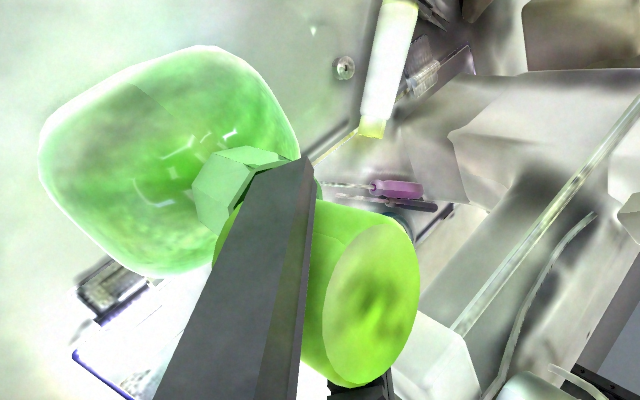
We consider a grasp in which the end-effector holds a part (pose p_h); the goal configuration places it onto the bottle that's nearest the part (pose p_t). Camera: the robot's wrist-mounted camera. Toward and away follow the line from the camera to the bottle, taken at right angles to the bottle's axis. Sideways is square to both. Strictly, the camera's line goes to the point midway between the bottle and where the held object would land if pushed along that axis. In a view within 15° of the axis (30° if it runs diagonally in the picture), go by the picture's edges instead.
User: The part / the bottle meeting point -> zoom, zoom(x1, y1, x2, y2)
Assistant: zoom(110, 80, 430, 400)
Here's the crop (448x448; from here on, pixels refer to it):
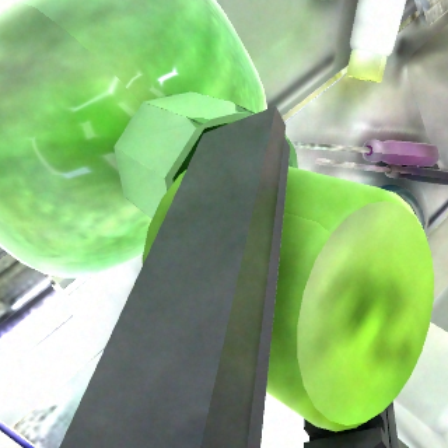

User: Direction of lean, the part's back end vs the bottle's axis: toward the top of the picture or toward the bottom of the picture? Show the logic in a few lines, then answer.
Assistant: Leading end at (231, 249)
30 mm back along its center line: (361, 288)
If it were straight, that would be at (337, 326)
The difference has a component of 44.6 px toward the top of the picture
At about 7.26 px/mm, that's 44.6 / 7.26 = 6.1 mm
Its back end leans asin(6.1 / 30) = 12° that way, so its leading end points toward the bottom of the picture
Answer: up

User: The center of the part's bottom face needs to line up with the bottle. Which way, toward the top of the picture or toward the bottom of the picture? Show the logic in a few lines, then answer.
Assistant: Leading end at (231, 249), bottle at (239, 186)
Gap along the axis ≈ 7.4 mm
Pushed straight on, it lands at (212, 235)
Its miss has a component of 56.1 px toward the bottom of the picture
Scale that way ≈ 5.21 px/mm
Offset = 56.1 / 5.21 = 10.8 mm
Answer: up

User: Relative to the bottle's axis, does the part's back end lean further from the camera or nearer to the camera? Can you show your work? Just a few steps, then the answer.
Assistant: If it were straight, the part would be seen about 37° from end-on
It's seen about 40° from end-on
Its back end leans 40 - 37 = 3° further from the camera, so its leading end points nearer to the camera
Answer: further

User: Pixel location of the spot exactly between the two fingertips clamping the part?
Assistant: (301, 238)

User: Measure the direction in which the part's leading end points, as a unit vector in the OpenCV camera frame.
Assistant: [-0.70, -0.07, 0.71]

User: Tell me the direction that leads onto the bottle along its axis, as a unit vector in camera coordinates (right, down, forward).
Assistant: [-0.58, -0.23, 0.78]

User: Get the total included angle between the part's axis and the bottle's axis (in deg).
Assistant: 12
